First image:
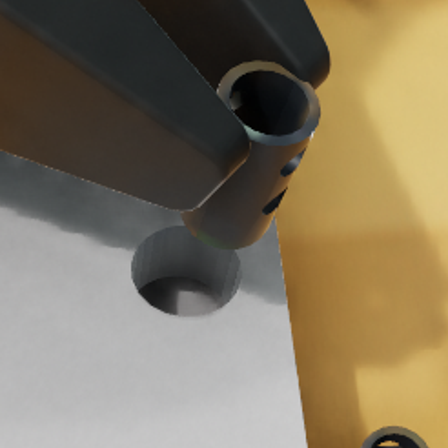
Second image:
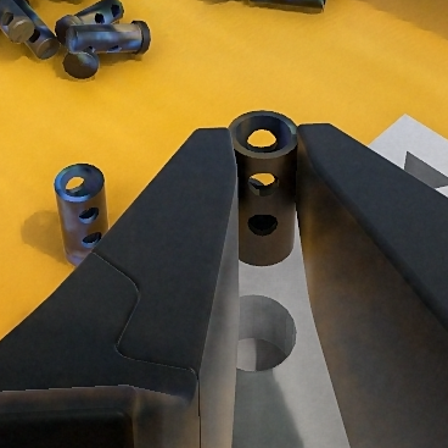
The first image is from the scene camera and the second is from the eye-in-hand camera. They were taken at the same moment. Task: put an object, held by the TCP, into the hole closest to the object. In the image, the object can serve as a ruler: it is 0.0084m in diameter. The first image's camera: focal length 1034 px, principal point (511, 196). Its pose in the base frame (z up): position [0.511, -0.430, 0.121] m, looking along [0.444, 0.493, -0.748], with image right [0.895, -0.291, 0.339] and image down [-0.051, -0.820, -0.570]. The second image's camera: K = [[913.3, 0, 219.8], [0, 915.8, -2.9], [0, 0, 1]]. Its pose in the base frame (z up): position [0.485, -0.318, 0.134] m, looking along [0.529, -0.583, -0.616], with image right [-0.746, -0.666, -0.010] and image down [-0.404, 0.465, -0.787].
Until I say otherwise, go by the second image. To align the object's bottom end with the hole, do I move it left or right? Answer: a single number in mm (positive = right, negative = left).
-1
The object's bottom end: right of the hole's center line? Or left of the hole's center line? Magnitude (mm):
right, 1 mm
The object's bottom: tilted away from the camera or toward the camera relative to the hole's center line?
toward
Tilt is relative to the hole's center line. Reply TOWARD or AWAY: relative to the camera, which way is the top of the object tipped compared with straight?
AWAY
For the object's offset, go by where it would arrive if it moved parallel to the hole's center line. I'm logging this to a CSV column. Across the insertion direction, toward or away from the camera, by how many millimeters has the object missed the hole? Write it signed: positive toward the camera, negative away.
-3
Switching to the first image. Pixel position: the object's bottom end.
(224, 212)
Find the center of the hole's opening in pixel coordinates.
(187, 269)
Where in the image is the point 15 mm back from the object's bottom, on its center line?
(261, 123)
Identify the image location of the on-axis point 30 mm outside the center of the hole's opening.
(224, 86)
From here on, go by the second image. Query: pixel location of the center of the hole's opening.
(254, 331)
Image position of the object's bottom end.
(260, 242)
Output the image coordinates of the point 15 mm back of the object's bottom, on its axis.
(262, 153)
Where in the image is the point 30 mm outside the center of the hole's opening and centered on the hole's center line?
(257, 183)
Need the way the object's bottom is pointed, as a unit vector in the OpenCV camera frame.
[0.01, 0.84, 0.54]
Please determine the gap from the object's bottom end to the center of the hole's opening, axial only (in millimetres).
15 mm
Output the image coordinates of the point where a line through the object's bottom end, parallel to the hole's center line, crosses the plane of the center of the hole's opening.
(258, 310)
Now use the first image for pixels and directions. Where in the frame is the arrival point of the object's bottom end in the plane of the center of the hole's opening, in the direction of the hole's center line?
(206, 291)
